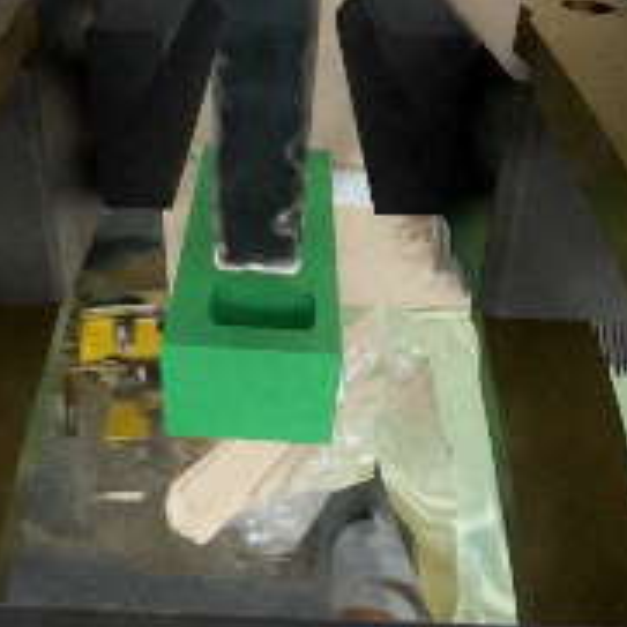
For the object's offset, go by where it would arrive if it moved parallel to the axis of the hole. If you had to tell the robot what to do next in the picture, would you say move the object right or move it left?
I'd say move it right.
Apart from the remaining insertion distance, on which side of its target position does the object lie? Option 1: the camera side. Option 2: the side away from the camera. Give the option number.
2
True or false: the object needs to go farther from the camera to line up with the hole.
False
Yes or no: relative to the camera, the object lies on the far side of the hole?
Yes
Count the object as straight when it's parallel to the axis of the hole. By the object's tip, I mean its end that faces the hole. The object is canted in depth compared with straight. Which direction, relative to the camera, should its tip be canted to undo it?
Toward the camera
